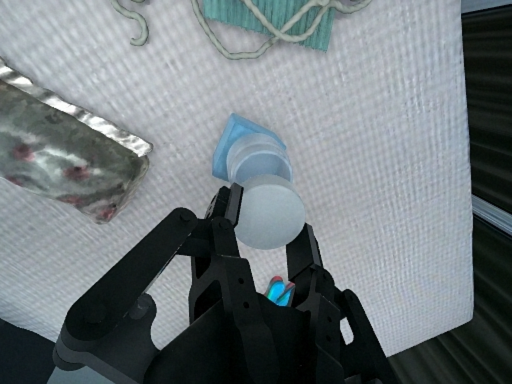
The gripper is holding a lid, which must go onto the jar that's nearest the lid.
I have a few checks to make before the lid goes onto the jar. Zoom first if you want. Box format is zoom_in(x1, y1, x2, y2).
zoom_in(190, 80, 350, 240)
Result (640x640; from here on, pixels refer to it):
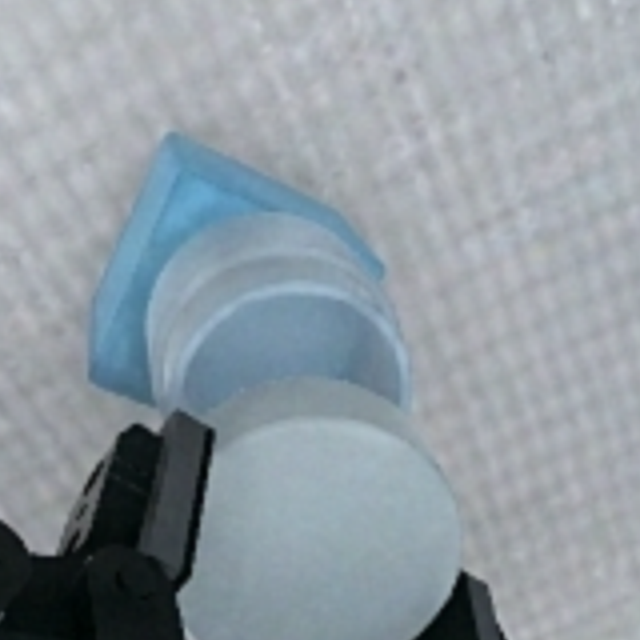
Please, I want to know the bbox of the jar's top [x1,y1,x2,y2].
[168, 282, 414, 508]
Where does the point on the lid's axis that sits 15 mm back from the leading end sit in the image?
(310, 549)
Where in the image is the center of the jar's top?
(293, 402)
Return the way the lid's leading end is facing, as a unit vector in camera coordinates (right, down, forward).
[-0.07, -0.43, 0.90]
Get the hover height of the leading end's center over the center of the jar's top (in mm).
9.8 mm
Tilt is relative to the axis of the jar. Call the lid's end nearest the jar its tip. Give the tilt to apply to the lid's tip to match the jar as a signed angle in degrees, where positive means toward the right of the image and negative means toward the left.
-3°
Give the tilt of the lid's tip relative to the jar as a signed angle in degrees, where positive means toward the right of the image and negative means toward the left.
+3°
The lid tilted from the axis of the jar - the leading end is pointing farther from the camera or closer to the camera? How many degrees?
farther, 3°
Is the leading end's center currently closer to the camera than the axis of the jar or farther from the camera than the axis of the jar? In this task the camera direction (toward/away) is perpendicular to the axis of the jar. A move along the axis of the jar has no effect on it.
farther
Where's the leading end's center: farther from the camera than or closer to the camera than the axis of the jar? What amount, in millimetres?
farther, 15.1 mm
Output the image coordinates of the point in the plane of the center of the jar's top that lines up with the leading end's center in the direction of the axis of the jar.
(292, 478)
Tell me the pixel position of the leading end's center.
(301, 505)
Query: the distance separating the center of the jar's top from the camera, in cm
17.4 cm
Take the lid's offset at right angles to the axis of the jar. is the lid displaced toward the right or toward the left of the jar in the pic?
toward the left
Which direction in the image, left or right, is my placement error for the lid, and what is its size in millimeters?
Left, 5.1 mm
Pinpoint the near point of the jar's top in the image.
(252, 289)
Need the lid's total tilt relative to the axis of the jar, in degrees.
5°
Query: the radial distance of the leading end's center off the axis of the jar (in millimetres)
15.9 mm
